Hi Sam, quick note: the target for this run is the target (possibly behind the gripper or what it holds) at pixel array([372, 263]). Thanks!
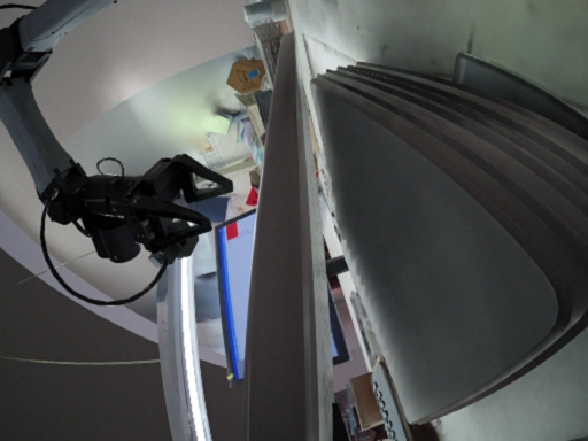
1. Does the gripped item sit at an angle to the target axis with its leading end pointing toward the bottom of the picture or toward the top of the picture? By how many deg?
down, 12 deg

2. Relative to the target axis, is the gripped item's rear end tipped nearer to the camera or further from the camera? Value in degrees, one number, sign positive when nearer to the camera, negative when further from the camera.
-2

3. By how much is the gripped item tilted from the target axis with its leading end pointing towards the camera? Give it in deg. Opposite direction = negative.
2

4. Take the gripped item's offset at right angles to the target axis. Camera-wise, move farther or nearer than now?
Farther

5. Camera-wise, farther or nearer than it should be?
Nearer

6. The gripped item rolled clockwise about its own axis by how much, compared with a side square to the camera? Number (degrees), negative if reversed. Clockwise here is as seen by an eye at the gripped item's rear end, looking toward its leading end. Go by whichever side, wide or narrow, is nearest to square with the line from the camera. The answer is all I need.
-28

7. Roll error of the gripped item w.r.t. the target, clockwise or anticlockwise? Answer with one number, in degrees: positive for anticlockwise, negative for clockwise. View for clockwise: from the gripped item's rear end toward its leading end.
-12

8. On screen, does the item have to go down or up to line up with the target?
Down

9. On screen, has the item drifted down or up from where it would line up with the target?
Up

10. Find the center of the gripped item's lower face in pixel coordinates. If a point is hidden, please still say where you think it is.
[324, 265]

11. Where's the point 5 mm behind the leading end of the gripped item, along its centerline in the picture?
[316, 266]

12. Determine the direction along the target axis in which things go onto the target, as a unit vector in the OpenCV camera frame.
[0.96, -0.29, -0.02]

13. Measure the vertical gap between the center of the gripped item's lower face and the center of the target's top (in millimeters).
32.8 mm

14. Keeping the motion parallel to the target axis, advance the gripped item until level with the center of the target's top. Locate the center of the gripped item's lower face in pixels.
[375, 249]

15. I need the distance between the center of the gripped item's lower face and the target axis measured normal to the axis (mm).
23.5 mm
